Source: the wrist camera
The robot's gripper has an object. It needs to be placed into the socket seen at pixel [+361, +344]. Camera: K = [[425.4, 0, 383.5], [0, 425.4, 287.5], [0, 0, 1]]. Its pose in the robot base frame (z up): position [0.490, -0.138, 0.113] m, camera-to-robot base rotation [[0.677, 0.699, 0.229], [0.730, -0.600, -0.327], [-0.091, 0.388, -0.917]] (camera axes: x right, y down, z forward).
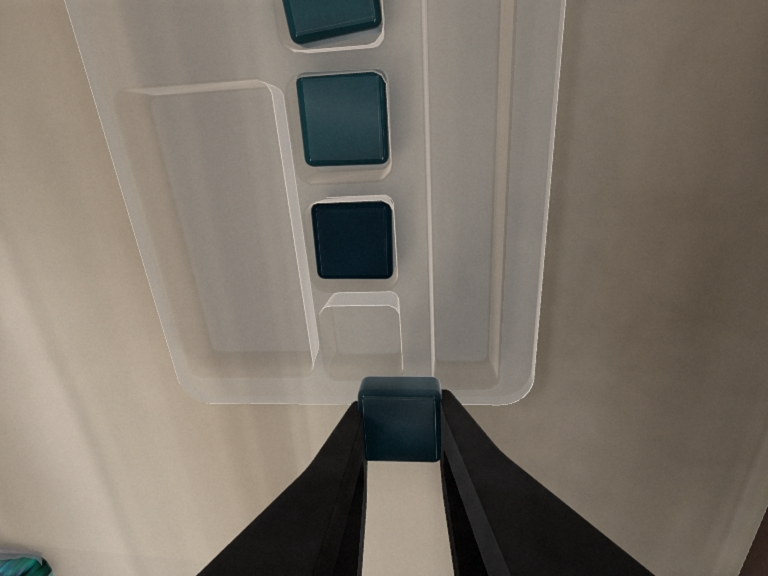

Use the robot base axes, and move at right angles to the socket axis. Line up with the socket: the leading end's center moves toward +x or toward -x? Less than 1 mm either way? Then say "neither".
-x
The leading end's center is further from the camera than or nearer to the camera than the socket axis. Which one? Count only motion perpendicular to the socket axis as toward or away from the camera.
Further
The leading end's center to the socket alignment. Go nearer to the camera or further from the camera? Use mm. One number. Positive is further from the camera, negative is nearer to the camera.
-12
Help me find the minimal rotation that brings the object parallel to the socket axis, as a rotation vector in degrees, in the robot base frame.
[4, 4, 0]
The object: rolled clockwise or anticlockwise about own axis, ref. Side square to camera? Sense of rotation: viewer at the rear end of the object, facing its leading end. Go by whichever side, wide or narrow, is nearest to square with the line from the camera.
Anticlockwise
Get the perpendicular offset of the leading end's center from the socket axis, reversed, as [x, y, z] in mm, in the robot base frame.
[-18.0, 0.6, 0.0]
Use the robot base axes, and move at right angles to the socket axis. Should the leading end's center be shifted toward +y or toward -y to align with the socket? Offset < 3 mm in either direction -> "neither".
neither
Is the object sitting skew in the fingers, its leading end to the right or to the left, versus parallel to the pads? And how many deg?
4.0° right
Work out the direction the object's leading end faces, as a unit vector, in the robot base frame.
[0.07, -0.07, -1.00]
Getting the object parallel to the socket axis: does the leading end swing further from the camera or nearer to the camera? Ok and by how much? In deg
5.6° nearer
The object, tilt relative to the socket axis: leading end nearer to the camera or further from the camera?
Further
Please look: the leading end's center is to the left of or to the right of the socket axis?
Right
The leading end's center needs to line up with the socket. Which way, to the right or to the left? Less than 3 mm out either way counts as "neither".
Left
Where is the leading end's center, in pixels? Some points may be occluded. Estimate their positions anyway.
(401, 407)
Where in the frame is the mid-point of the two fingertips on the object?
(401, 412)
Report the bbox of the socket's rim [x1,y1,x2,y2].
[315, 305, 403, 380]
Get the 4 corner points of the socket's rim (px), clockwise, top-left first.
(315, 307), (399, 305), (403, 380), (326, 380)
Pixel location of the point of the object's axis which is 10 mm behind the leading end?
(399, 430)
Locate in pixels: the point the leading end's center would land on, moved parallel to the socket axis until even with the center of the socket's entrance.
(403, 388)
